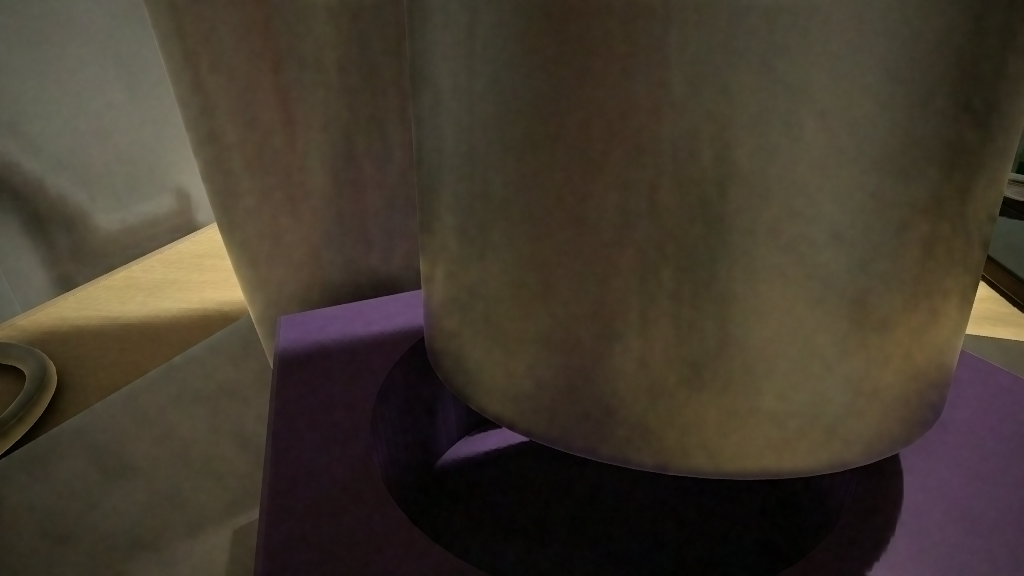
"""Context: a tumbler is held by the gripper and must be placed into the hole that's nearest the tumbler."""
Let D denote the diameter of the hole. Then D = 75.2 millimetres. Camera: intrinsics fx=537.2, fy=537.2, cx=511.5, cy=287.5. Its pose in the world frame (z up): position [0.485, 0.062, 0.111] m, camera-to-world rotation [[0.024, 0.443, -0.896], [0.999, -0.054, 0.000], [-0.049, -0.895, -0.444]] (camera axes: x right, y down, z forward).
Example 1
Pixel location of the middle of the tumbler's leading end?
[655, 344]

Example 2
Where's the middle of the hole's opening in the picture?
[598, 387]

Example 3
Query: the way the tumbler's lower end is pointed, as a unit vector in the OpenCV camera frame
[0.00, 0.96, 0.29]

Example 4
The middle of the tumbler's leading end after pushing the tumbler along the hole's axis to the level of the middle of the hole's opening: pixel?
[651, 389]

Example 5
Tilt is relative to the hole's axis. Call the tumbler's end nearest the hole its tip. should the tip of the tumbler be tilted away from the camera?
yes

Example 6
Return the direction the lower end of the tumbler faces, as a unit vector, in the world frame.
[0.16, -0.05, -0.99]

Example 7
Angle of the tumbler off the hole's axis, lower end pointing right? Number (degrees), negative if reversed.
-1

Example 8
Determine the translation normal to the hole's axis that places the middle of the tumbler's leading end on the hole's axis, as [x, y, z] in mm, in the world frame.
[-1.3, -8.7, 0.0]

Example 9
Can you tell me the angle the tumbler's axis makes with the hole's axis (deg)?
10 deg
